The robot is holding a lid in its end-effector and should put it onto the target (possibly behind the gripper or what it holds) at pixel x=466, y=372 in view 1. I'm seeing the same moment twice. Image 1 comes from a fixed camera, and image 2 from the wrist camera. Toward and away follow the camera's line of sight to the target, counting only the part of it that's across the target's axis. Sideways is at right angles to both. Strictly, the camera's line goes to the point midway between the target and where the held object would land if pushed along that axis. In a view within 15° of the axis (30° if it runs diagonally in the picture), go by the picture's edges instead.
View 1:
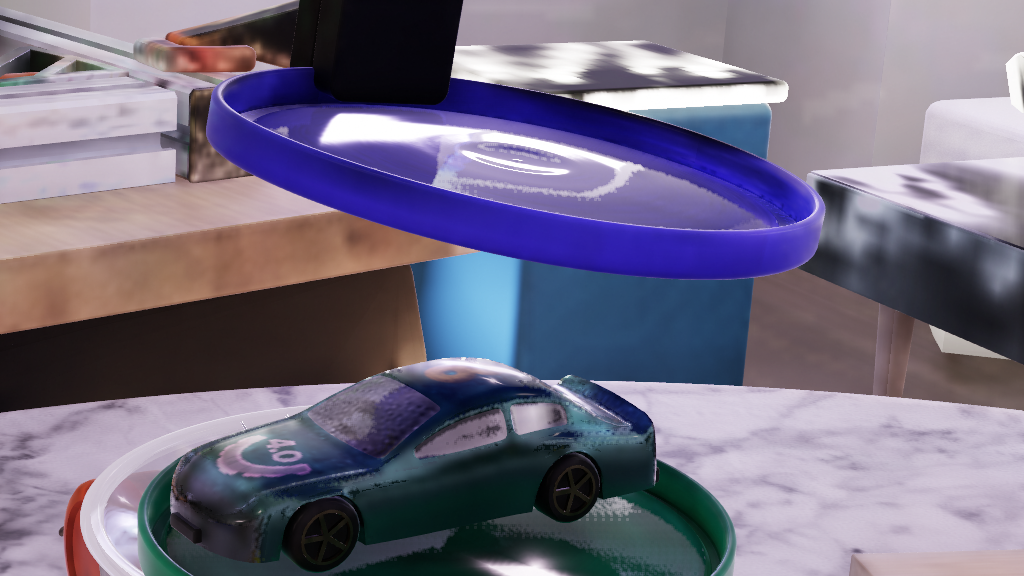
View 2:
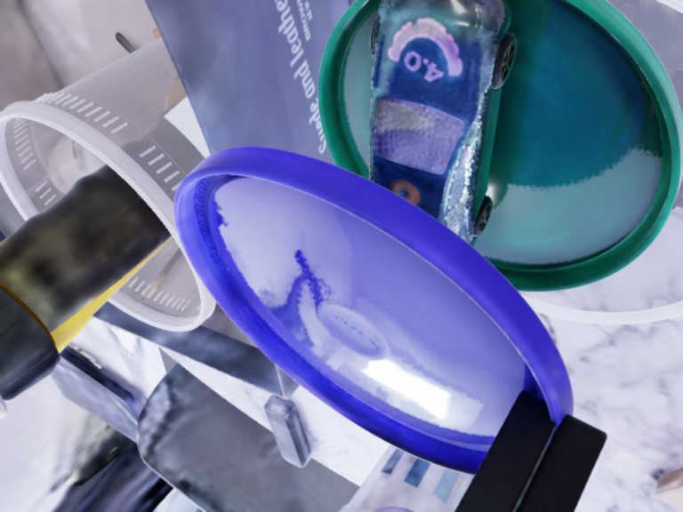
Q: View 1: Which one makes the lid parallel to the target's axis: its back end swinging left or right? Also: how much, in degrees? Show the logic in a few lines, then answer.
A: Leading end at [511, 188]
10 mm back along its center line: [525, 119]
If it were straight, that would be at [516, 118]
The difference has a component of 8.5 px right
At about 7.12 px/mm, that's 8.5 / 7.12 = 1.2 mm
Its back end leans asin(1.2 / 10) = 7° that way, so its leading end points left
Answer: left, 7 degrees
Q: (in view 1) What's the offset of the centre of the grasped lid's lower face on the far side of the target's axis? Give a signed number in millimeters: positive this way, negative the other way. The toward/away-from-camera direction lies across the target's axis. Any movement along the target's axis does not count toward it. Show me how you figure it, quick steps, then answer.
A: View 1: leading end at [511, 188], target at [466, 372]
View 2: leading end at [363, 314], target at [401, 200]
Let g be the gap along the axis, d the offset away from view 1's camera, and s the offset to the right in view 1
s ≈ 4.6 mm
In view 1 it looks 26.4 mm out along the axis: 0.95 g + 0.32 d = 26.4
In view 2 it looks 8.3 mm across the axis (right is positive): 0.99 d - 0.15 s = 8.3
Solving: g = 24.7 mm, d = 9.1 mm
Answer: 9.1
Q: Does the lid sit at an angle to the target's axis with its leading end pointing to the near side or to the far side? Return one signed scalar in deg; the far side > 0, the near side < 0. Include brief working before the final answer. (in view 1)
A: If it were straight, the lid would be seen about 77° from end-on
It's seen about 78° from end-on
Its back end leans 78 - 77 = 1° to the far side, so its leading end points to the near side
Answer: -1
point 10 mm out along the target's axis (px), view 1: [470, 304]
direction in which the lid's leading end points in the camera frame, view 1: [-0.19, 0.95, 0.26]
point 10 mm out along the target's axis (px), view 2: [378, 229]
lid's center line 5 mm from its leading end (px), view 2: [350, 332]
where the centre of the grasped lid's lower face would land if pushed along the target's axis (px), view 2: [419, 237]
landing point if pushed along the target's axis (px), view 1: [499, 354]
